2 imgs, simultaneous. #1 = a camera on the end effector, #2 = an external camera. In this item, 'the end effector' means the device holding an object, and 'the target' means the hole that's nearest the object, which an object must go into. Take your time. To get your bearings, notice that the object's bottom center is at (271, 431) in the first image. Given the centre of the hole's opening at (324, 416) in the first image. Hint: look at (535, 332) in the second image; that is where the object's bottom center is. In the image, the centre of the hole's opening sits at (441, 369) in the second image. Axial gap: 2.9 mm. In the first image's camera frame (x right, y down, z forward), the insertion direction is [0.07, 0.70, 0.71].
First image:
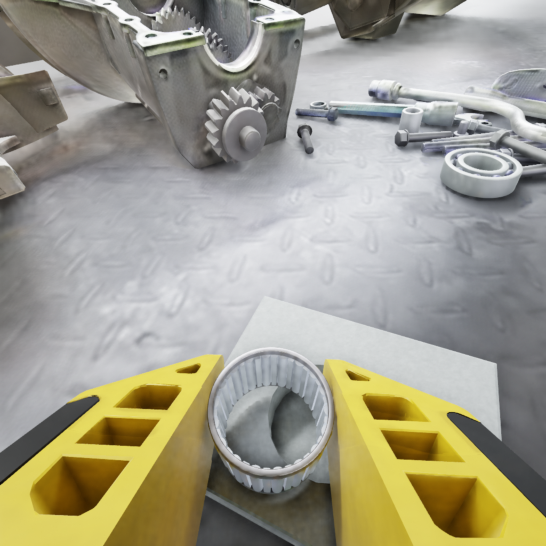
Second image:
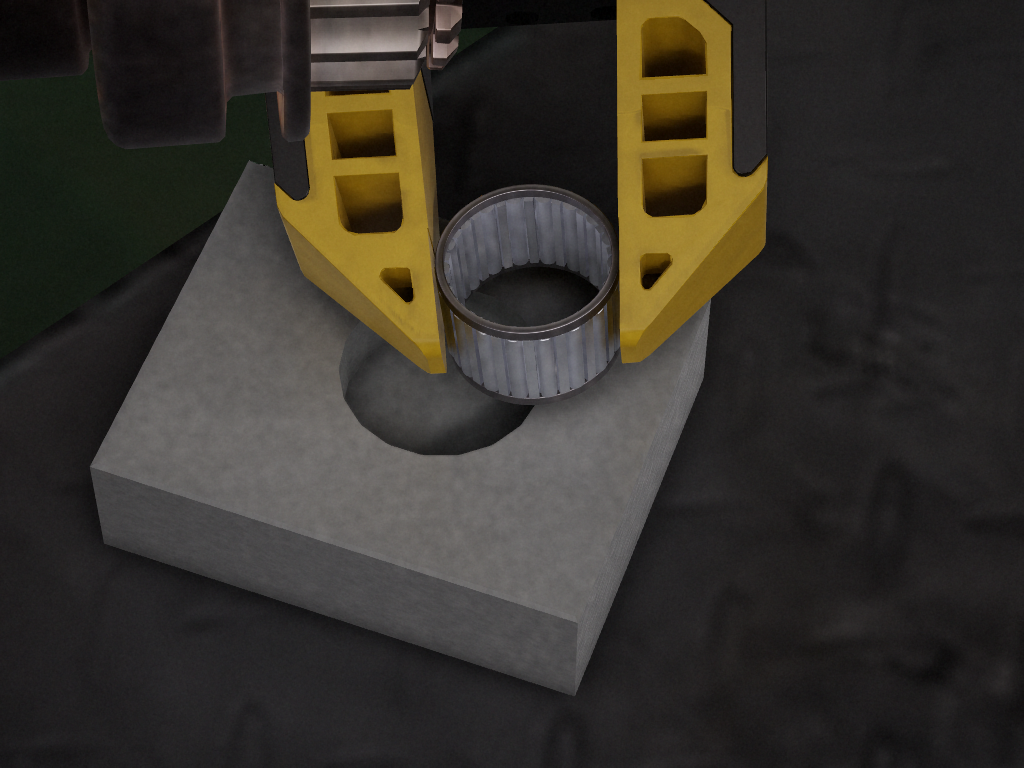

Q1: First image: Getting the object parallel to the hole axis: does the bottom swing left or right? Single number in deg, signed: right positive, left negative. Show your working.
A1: Bottom at (271, 431)
20 mm back along its center line: (270, 406)
If it were straight, that would be at (265, 405)
The difference has a component of 5.4 px right
At about 3.85 px/mm, that's 5.4 / 3.85 = 1.4 mm
Its rear end leans asin(1.4 / 20) = 4° that way, so its bottom points left
So: 4
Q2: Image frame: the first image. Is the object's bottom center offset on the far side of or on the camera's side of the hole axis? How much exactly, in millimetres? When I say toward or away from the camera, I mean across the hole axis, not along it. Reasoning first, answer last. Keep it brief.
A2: The first image: bottom at (271, 431), hole at (324, 416)
The second image: bottom at (535, 332), hole at (441, 369)
Let g be the gap along the axis, d the offset away from the first image's camera, and s the offset to the right in the first image
s ≈ -16.7 mm
In the first image it looks -7.5 mm out along the axis: 0.34 g + 0.92 d + 0.21 s = -7.5
In the second image it looks 6.2 mm out along the axis: 0.56 g - 0.83 d = 6.2
Solving: g = 3.0 mm, d = -5.4 mm
So: Camera's side, 5.4 mm
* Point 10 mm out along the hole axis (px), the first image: (326, 404)
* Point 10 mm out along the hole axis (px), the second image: (441, 337)
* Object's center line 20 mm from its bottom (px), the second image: (528, 265)
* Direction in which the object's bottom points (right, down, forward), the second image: [0.07, 0.56, 0.83]
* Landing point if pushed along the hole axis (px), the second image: (535, 341)
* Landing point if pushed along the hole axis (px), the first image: (271, 434)
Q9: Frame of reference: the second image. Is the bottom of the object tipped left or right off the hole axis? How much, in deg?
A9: Right, 4°
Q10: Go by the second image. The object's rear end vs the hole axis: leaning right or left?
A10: Left
